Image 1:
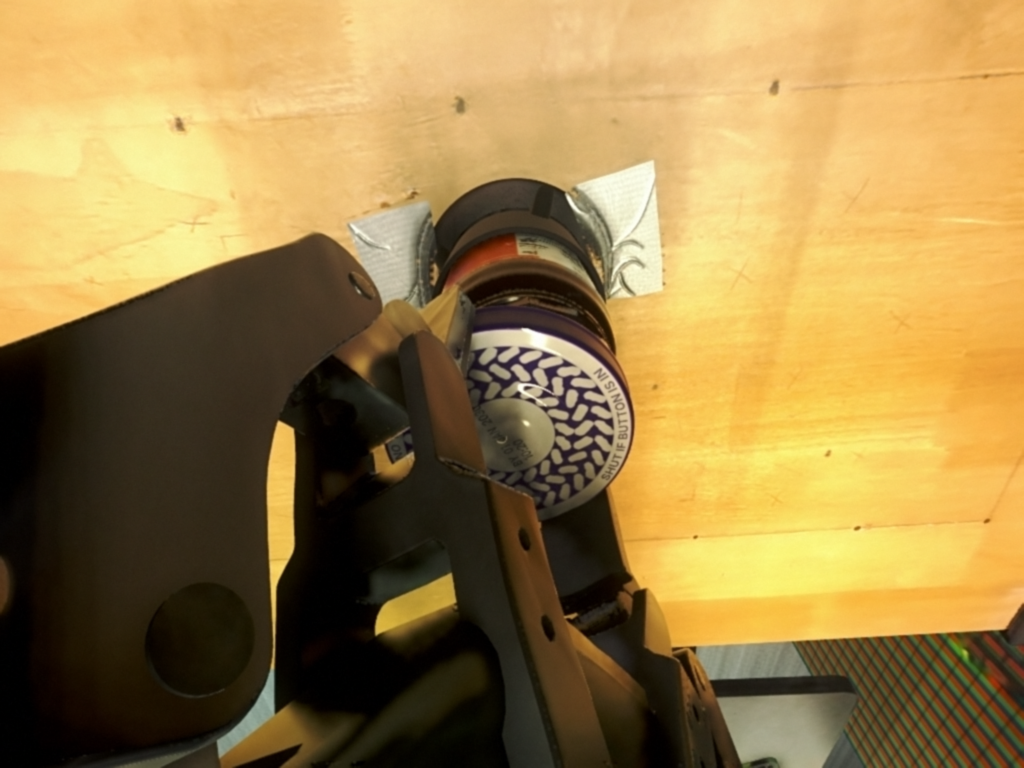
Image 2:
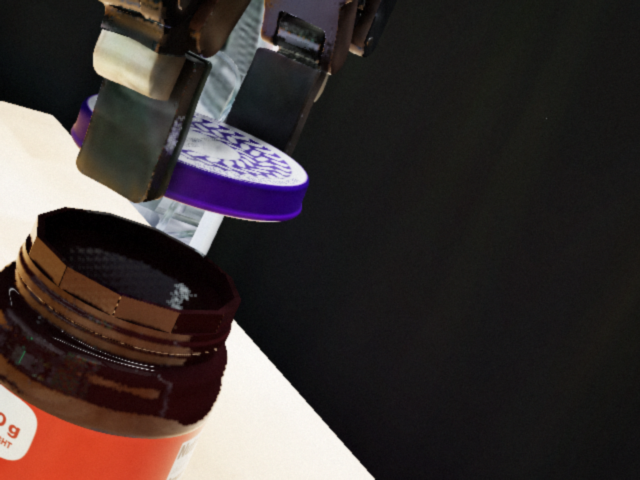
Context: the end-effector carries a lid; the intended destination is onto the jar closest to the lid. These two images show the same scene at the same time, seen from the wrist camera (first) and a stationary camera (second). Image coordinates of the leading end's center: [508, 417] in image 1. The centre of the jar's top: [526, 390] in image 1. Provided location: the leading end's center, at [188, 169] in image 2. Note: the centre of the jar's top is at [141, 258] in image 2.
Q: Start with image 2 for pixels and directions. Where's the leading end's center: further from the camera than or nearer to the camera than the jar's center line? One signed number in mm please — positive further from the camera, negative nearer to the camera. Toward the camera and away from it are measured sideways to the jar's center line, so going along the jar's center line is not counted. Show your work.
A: Image 2: leading end at [188, 169], jar at [141, 258]
Image 1: leading end at [508, 417], jar at [526, 390]
Let g be the gap along the axis, d the offset away from image 2's camera, and s the offset to the right in image 2
s ≈ 2.4 mm
In image 2 it looks 27.4 mm out along the axis: 0.94 g + 0.34 d = 27.4
In image 1 it looks -5.5 mm across the axis (right is positive): -0.82 d + 0.58 s = -5.5
Solving: g = 26.1 mm, d = 8.4 mm
=> 8.4
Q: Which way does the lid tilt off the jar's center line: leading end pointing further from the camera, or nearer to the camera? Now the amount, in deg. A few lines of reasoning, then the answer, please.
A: Leading end at [188, 169]
10 mm back along its center line: [200, 136]
If it were straight, that would be at [203, 137]
The difference has a component of 0.1 px nearer to the camera
At about 0.74 px/mm, that's 0.1 / 0.74 = 0.1 mm
Its back end leans asin(0.1 / 10) = 1° that way, so its leading end points further from the camera
=> 1° further
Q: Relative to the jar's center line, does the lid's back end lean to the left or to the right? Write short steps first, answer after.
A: Leading end at [188, 169]
10 mm back along its center line: [200, 136]
If it were straight, that would be at [203, 137]
The difference has a component of 2.4 px to the left
At about 3.71 px/mm, that's 2.4 / 3.71 = 0.6 mm
Its back end leans asin(0.6 / 10) = 3° that way, so its leading end points to the right
=> left
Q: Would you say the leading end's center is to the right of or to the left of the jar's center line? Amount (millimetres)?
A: 2.4 mm right
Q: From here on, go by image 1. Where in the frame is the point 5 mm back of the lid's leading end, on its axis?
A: [508, 428]
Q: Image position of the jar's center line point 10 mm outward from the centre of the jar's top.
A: [527, 406]
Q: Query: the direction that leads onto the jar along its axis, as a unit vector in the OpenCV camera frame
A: [-0.02, -0.48, 0.88]
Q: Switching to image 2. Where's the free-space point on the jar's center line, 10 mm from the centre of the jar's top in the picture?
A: [155, 226]
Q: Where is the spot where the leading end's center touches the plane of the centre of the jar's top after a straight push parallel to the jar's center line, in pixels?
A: [153, 252]
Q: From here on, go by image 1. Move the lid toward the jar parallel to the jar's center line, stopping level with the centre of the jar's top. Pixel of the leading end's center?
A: [507, 373]
